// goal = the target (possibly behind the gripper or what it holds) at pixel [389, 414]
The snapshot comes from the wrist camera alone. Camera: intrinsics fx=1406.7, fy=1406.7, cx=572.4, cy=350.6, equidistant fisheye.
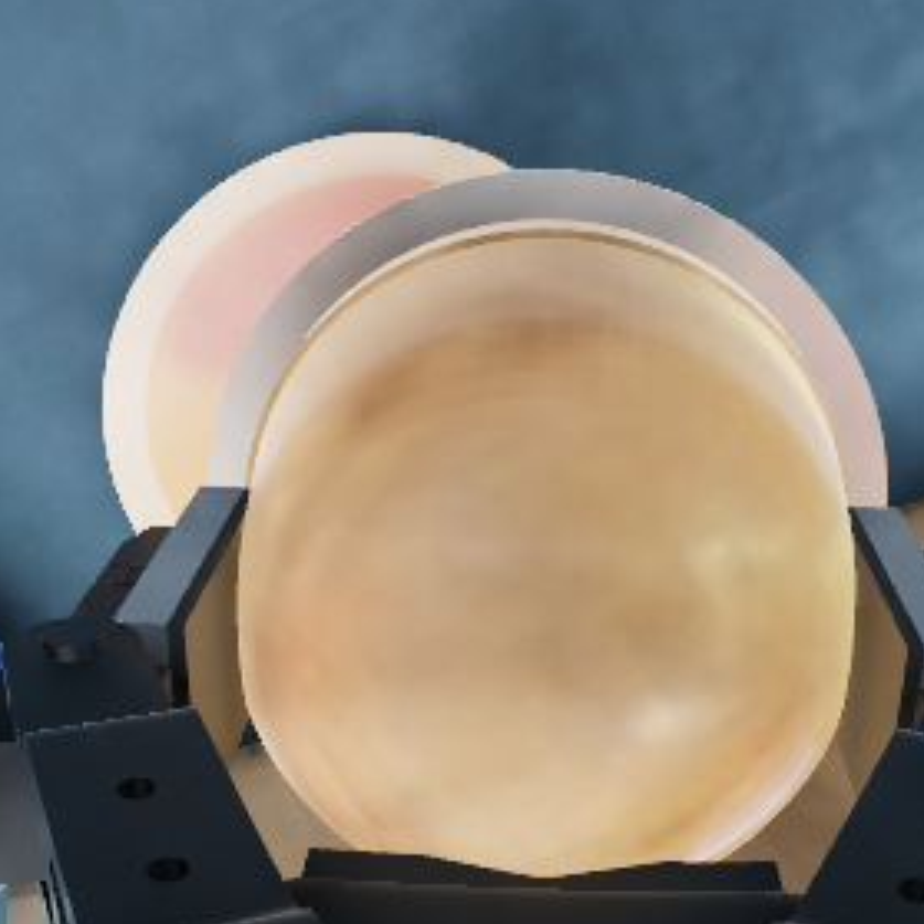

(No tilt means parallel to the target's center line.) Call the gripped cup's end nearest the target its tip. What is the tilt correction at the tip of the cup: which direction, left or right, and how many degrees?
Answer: Left, 19°

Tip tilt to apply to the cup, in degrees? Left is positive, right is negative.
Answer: +19°

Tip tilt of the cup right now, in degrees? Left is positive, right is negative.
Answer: -19°

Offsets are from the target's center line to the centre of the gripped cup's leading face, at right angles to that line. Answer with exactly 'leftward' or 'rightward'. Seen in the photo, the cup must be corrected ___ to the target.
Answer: leftward
